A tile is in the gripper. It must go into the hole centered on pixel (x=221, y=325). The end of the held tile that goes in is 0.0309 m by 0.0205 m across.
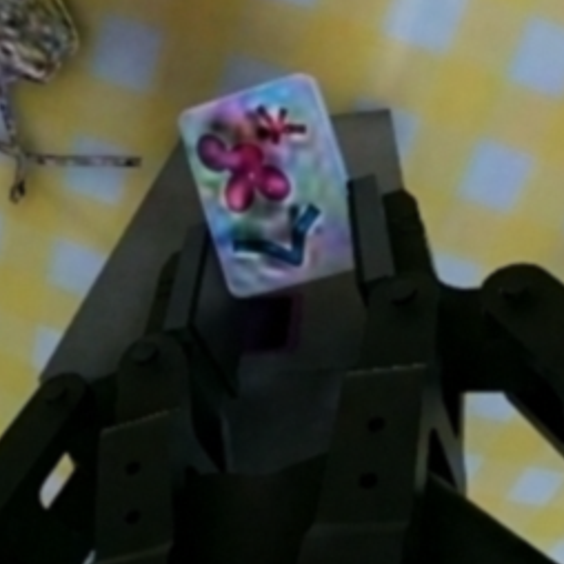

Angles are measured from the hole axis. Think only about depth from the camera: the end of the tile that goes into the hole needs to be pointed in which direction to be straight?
Away from the camera
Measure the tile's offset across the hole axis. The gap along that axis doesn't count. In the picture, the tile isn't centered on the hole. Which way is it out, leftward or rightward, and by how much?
Rightward, 20.5 mm
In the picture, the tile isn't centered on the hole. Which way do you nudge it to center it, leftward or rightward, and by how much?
Leftward, 20.5 mm
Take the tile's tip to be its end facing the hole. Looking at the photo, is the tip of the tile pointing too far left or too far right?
It's pointing too far right.
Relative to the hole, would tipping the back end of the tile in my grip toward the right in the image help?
Yes
